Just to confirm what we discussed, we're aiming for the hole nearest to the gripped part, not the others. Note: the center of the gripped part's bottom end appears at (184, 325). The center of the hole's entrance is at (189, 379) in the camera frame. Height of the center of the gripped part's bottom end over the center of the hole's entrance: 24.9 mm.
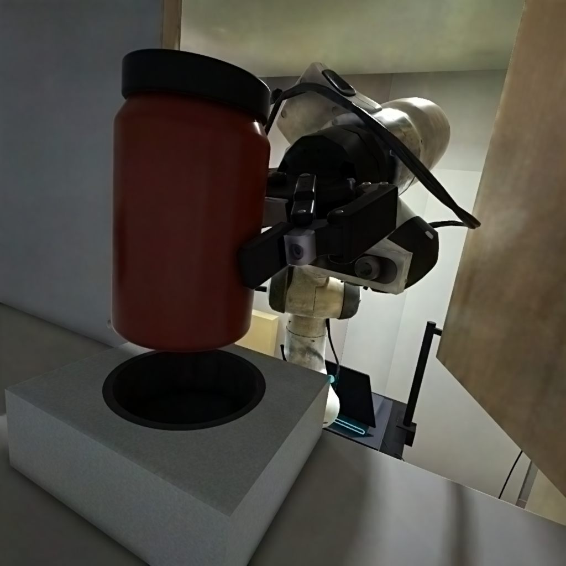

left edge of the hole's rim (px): (114, 380)
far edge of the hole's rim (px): (190, 349)
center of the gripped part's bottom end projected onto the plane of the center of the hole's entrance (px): (181, 367)
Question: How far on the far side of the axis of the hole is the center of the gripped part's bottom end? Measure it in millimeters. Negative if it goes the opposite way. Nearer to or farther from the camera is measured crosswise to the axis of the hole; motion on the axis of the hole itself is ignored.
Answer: +13.6
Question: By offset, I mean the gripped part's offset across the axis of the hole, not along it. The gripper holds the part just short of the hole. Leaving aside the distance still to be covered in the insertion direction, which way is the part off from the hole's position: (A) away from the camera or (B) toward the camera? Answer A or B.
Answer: A
